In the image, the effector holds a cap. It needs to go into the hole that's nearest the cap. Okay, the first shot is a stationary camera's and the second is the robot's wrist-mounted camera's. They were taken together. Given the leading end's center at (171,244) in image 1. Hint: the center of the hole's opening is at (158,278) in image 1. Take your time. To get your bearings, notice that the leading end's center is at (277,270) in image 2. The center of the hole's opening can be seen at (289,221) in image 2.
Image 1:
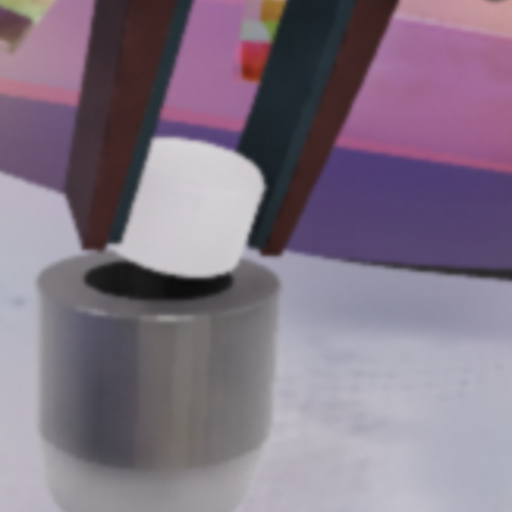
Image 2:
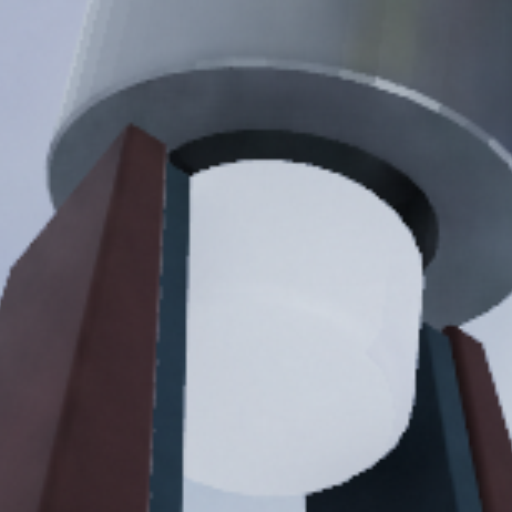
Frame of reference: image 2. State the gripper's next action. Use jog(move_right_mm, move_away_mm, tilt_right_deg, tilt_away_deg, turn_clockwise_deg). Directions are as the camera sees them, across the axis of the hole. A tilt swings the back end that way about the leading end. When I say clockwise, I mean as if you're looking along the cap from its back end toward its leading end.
jog(0.4, 3.0, 0, 15, 0)
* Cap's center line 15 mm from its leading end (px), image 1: (187,176)
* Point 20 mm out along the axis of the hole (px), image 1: (160,183)
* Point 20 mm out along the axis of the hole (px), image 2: (261,397)
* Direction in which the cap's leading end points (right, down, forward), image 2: [0.14, -0.64, 0.75]
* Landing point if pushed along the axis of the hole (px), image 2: (288,205)
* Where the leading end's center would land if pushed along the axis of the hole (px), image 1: (170,280)
